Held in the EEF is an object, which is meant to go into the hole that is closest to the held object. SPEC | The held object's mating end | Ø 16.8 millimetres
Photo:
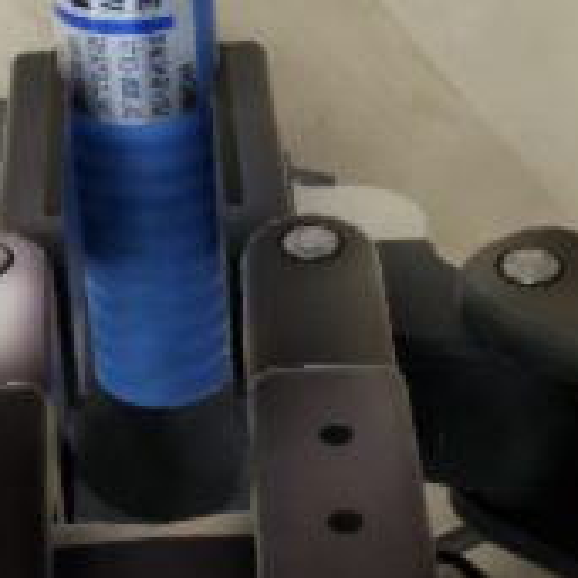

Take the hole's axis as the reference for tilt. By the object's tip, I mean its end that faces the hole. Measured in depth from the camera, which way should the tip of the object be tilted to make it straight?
Away from the camera
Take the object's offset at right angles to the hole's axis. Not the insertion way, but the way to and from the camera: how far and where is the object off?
8 mm too far from the camera
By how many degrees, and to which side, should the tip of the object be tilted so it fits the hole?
16° to the left
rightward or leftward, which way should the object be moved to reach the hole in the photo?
rightward
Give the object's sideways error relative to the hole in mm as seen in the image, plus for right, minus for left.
-2 mm
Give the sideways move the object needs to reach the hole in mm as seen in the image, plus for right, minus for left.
+2 mm
